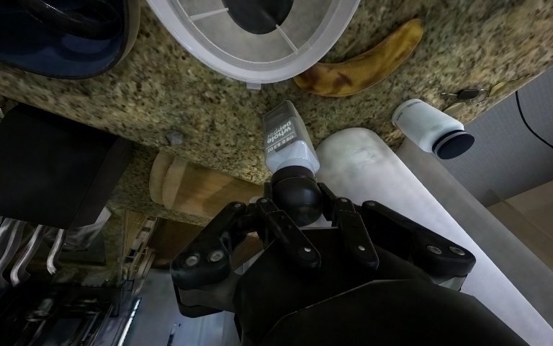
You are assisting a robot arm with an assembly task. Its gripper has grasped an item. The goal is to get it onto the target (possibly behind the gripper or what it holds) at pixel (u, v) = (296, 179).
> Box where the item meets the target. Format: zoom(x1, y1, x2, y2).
zoom(240, 160, 340, 260)
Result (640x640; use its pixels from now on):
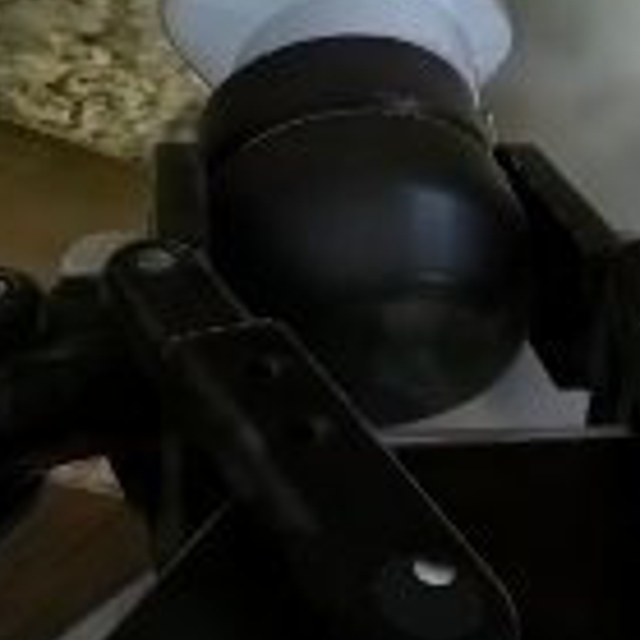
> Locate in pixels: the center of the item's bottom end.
[335, 133]
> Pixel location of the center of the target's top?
[360, 125]
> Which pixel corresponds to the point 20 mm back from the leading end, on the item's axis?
[351, 232]
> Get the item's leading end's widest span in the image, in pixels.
284
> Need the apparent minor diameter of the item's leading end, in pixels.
183
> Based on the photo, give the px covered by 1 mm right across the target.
5.9
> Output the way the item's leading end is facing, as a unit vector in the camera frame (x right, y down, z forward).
[-0.06, -0.73, 0.68]
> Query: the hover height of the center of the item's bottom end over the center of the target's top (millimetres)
3.6
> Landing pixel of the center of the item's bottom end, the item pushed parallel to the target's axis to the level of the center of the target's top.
[332, 117]
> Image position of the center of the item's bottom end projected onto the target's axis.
[364, 141]
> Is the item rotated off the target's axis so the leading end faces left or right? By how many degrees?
1.5° right
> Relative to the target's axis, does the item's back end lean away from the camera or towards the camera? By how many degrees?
2.4° away
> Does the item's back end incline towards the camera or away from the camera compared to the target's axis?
away
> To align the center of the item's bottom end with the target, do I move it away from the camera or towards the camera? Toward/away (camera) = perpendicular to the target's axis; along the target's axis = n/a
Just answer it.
away
